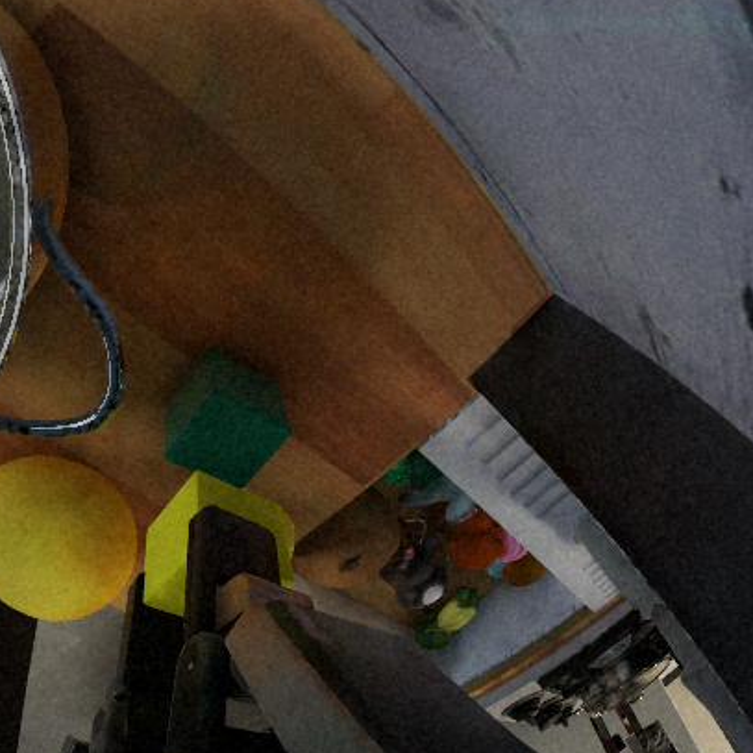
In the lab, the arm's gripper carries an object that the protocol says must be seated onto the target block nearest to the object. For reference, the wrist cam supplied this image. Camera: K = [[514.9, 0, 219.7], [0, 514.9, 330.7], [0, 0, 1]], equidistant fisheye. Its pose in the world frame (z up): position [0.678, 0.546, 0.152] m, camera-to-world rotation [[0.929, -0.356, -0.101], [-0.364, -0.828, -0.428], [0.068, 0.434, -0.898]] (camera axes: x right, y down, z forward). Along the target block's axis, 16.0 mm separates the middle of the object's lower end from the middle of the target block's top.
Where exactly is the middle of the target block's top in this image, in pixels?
(228, 446)
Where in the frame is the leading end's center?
(213, 517)
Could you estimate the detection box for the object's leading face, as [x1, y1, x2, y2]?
[146, 467, 282, 559]
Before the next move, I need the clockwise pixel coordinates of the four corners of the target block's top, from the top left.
(213, 391), (295, 432), (240, 494), (161, 459)
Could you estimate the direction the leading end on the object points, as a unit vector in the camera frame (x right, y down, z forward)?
[-0.04, -0.43, 0.90]
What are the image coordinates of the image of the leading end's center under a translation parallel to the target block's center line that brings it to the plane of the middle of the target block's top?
(210, 482)
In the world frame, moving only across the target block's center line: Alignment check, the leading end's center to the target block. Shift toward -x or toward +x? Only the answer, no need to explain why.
+x
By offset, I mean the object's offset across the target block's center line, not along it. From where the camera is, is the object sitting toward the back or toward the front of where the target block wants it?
back
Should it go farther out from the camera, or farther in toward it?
Farther in toward the camera, 13.8 mm.
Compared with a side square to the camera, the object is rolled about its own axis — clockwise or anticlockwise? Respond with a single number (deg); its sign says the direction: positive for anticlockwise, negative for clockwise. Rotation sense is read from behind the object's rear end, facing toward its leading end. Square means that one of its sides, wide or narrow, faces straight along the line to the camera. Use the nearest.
-34
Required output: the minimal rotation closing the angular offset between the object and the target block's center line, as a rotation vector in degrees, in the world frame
[1, 1, 0]
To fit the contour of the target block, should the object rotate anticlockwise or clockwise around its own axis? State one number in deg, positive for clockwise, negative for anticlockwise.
0
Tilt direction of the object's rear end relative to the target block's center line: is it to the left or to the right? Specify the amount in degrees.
left, 1°
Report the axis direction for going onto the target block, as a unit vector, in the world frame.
[0.00, 0.00, -1.00]
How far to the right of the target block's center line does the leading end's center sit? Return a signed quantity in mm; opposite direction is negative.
-6.6
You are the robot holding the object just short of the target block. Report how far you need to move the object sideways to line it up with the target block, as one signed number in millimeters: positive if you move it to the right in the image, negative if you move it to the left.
+6.6 mm
